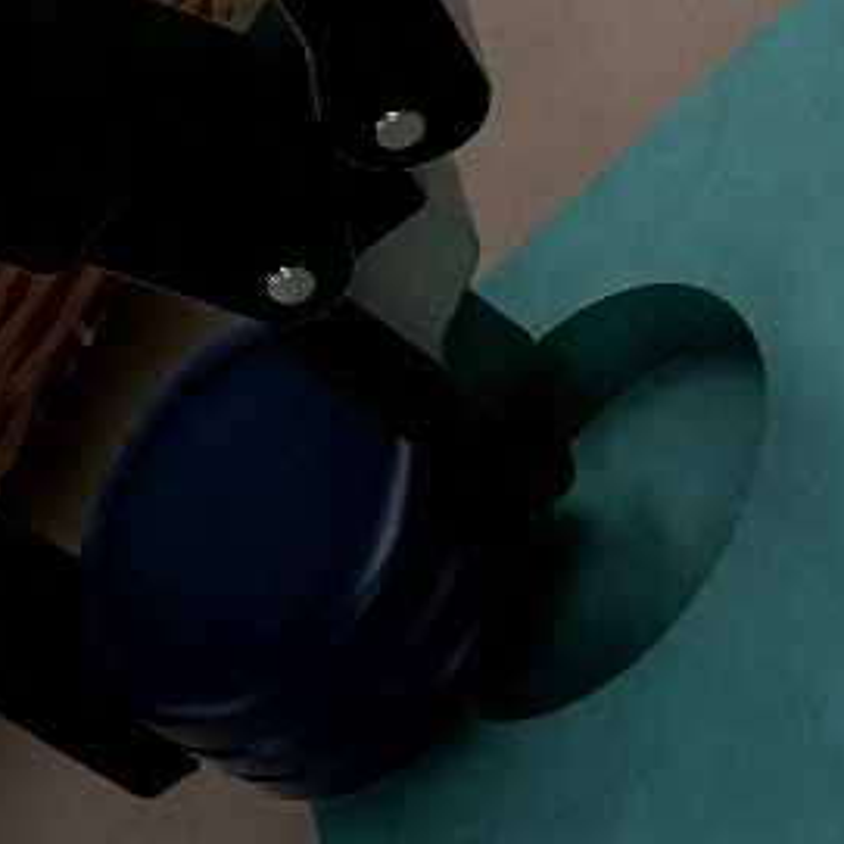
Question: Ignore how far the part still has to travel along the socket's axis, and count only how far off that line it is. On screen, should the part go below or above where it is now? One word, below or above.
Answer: above

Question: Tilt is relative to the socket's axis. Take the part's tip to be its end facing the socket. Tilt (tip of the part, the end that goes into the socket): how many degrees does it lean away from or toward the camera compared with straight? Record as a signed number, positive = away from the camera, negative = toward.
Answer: 6°

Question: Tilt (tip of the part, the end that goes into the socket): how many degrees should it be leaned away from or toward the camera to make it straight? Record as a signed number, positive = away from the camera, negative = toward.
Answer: -6°

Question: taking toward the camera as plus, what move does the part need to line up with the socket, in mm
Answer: +15.0 mm

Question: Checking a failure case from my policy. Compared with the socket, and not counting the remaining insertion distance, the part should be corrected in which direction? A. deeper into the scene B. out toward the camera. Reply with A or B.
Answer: B

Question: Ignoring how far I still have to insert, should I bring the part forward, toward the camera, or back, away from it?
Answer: I should bring it forward.
